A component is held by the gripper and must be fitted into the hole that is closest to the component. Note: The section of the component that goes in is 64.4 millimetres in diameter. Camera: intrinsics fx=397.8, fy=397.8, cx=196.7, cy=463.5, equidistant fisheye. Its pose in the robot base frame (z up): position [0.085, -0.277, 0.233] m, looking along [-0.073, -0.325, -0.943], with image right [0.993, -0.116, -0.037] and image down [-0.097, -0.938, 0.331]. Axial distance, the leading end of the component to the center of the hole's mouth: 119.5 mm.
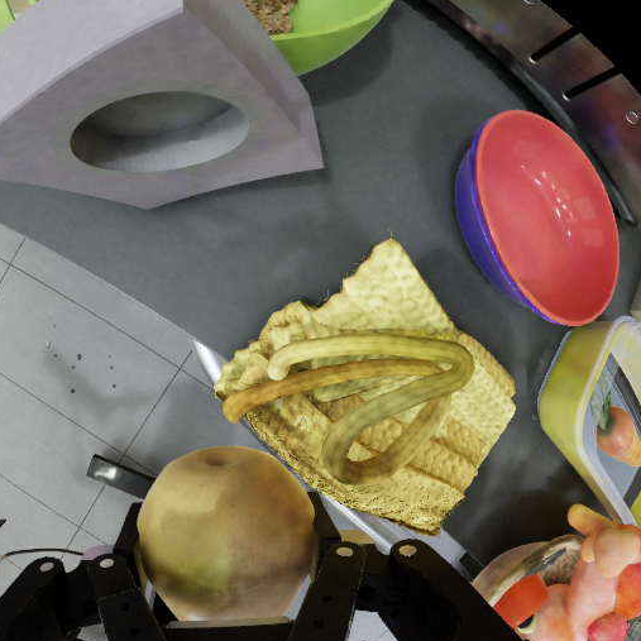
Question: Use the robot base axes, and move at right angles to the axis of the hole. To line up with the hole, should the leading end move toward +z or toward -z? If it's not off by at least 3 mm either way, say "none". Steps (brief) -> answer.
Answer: Move to the right ≈ -7.4 mm, along [1.00, 0.00, -0.05]
Move further from the camera ≈ 13.5 mm, along [-0.05, 0.00, -1.00]
z: -7.4 × -0.05 + 13.5 × -1.0 = -13.1 mm
Final answer: -z

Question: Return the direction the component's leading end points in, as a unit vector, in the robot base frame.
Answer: [0.01, 1.00, 0.03]

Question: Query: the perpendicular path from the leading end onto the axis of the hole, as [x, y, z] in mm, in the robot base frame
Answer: [-8.0, 0.0, -13.1]

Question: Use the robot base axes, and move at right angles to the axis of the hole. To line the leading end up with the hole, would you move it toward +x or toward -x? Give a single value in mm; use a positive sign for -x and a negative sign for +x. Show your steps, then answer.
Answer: Move to the right ≈ -7.4 mm, along [1.00, 0.00, -0.05]
Move further from the camera ≈ 13.5 mm, along [-0.05, 0.00, -1.00]
x: -7.4 × 1.0 + 13.5 × -0.05 = -8.1 mm
Final answer: 8.1

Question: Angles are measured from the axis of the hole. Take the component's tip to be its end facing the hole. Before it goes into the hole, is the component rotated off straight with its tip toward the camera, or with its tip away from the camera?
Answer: It's rotated with its tip toward the camera.

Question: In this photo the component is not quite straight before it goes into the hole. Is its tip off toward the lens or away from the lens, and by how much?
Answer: Toward the lens, 2°

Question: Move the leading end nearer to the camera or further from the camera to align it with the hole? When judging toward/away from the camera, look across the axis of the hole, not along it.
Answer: Further

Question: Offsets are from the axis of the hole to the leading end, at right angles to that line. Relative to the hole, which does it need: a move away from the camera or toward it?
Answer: away

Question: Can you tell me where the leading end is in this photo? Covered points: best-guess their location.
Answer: [218, 456]

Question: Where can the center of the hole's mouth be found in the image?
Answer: [159, 138]

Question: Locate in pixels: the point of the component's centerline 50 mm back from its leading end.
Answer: [229, 574]

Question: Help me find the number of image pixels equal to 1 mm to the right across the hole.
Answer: 2.8

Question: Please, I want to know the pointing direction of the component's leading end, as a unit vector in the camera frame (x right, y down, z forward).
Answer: [-0.11, -0.93, -0.35]

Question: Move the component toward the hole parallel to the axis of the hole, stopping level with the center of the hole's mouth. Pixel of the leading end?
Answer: [178, 118]

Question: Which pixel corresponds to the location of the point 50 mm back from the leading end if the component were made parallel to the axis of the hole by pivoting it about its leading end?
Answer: [229, 576]

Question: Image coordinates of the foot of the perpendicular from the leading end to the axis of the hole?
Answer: [196, 447]
